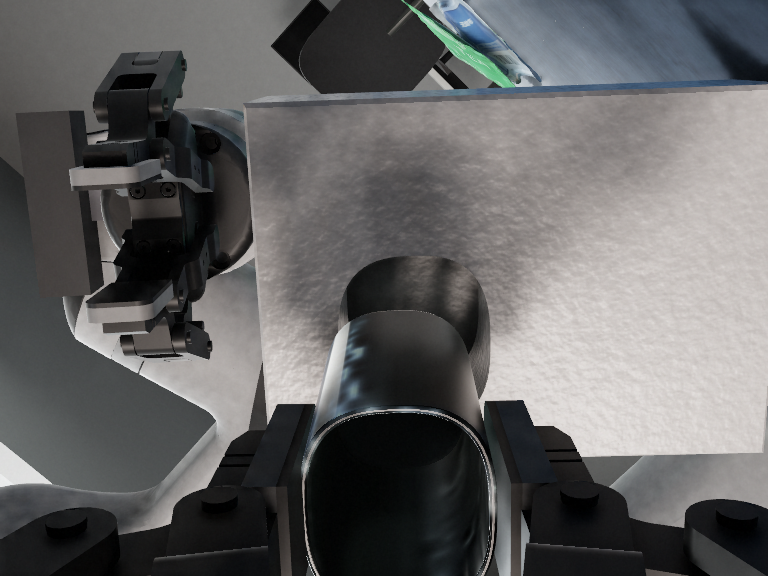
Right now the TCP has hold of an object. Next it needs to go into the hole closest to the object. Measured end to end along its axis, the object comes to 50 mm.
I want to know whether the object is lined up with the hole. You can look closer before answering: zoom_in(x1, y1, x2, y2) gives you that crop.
zoom_in(180, 156, 600, 576)
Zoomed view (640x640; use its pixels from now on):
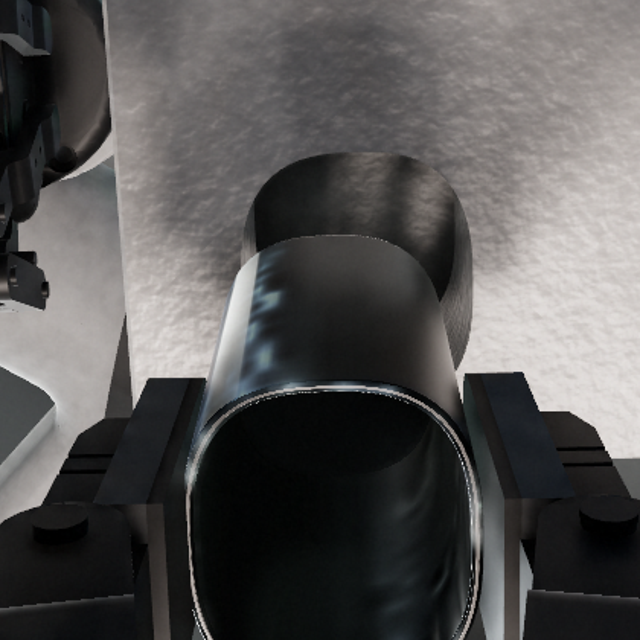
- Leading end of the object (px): (333, 357)
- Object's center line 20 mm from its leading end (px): (333, 420)
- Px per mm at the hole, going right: 7.1
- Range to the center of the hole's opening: 18.4 cm
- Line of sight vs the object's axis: 23.3°
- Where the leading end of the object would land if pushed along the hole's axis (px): (333, 351)

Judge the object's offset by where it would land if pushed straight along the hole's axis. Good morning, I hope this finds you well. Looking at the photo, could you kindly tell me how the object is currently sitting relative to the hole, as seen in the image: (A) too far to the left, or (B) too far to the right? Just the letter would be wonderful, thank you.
A

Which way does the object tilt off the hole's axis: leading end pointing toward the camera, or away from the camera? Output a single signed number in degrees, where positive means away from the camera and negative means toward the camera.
-1.4

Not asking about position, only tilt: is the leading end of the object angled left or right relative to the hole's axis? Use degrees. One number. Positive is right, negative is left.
-0.1

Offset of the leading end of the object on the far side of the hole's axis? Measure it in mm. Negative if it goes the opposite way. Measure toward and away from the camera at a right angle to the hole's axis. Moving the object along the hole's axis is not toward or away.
+9.9

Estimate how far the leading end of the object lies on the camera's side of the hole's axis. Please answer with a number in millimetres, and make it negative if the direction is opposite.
-9.9
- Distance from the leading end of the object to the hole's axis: 10.5 mm
